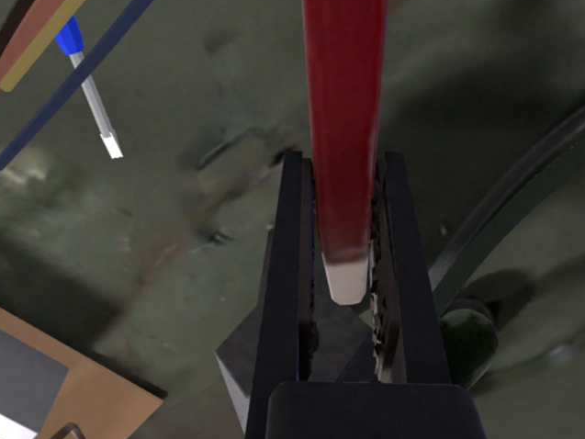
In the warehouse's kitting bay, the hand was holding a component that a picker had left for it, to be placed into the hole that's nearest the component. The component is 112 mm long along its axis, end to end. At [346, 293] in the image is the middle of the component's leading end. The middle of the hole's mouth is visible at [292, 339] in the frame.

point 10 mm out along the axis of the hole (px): [284, 312]
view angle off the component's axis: 51°
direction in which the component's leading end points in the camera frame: [0.07, 0.84, 0.53]
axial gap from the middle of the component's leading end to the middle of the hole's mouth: 17 mm
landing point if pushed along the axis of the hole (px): [357, 342]
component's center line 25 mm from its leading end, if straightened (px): [329, 213]
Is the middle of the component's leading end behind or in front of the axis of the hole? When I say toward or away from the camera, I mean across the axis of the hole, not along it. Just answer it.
in front
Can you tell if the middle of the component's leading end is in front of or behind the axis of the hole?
in front
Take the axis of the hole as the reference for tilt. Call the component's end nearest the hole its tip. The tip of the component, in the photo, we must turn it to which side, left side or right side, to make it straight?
right
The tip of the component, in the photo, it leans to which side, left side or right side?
left
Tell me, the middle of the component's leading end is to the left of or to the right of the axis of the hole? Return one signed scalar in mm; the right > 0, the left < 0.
18
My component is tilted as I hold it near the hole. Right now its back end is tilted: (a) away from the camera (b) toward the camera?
b
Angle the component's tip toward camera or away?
toward
